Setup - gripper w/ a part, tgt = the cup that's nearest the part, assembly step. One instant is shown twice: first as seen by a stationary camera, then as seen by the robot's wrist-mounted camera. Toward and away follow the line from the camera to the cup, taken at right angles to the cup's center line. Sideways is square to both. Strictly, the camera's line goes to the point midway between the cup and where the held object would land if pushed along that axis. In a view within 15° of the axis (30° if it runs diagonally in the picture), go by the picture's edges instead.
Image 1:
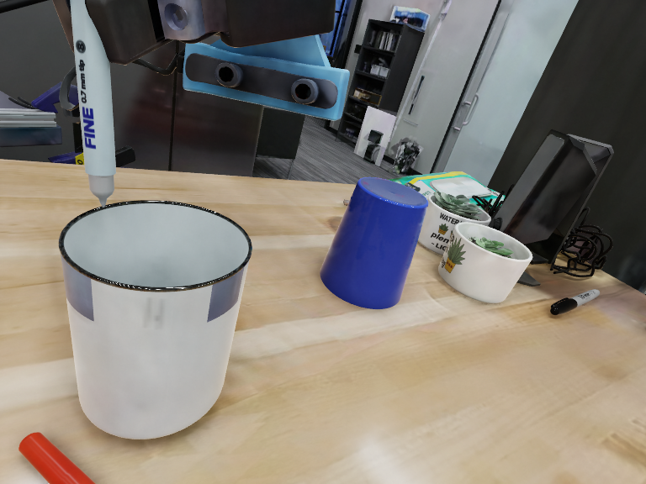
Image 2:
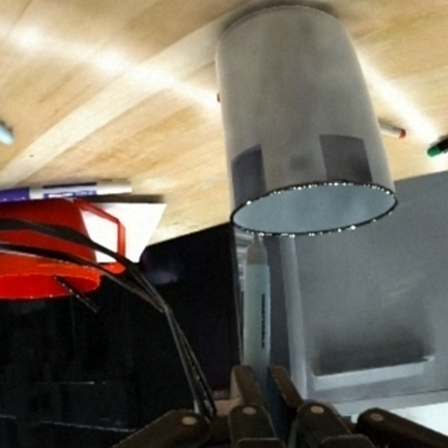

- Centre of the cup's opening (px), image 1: (165, 237)
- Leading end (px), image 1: (103, 207)
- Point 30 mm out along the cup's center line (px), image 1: (169, 170)
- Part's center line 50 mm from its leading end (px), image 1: (93, 75)
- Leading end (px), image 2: (255, 233)
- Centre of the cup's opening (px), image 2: (314, 214)
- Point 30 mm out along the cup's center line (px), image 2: (322, 283)
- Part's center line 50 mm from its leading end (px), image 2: (256, 352)
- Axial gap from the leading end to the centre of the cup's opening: 7 mm
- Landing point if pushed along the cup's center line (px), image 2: (254, 218)
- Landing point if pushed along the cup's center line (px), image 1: (104, 221)
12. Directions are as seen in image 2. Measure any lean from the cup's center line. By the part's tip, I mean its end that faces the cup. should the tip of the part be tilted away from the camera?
no
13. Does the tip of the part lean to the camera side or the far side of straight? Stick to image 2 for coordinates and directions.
It leans to the far side, by 4°.
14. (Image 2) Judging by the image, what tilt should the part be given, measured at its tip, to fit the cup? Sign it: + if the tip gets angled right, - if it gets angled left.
-4°
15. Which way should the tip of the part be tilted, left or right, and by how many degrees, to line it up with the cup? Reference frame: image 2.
Left, 4 degrees
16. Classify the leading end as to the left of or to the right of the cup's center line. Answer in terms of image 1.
Left
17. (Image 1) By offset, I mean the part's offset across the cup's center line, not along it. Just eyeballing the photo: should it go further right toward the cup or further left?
It should go further right.
